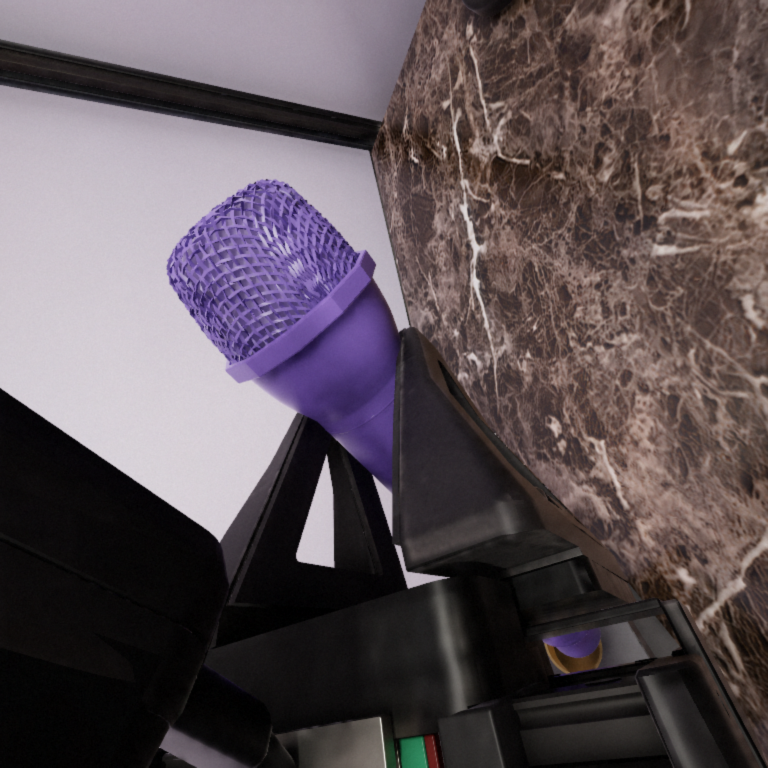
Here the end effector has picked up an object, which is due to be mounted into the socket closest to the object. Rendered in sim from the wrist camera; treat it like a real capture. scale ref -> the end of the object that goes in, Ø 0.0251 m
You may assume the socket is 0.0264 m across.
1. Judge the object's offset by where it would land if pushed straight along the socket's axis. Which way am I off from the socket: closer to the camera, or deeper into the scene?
Closer to the camera.
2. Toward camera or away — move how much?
5 mm away from the camera.
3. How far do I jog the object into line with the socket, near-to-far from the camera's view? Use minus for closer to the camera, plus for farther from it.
+5 mm
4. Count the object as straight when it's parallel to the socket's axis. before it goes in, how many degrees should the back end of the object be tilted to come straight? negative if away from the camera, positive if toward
+8°
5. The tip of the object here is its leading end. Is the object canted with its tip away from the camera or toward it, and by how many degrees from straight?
Tip toward the camera, 8°
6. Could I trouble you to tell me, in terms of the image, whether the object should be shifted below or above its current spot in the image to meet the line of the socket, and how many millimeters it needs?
Below, 6 mm
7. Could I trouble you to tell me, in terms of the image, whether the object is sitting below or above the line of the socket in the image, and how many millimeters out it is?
Above, 6 mm
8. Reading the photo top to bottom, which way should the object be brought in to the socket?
Toward the bottom
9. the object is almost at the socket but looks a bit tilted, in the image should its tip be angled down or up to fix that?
its tip should be angled up.
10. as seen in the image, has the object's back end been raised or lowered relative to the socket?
it's been raised.
